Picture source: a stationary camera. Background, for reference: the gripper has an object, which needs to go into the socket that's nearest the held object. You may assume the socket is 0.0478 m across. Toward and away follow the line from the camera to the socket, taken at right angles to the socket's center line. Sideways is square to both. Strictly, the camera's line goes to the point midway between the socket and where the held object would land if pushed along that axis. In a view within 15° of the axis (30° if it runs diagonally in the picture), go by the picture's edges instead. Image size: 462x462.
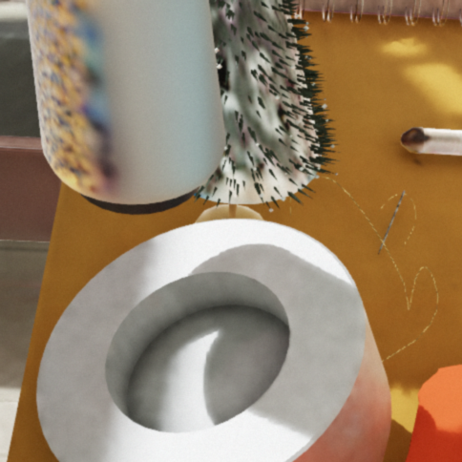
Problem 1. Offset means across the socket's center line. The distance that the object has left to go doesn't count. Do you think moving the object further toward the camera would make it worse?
No
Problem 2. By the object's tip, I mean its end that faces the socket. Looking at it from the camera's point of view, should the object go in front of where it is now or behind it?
front
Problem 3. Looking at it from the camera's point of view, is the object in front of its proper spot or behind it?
behind
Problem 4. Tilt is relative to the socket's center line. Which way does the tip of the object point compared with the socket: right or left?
Left
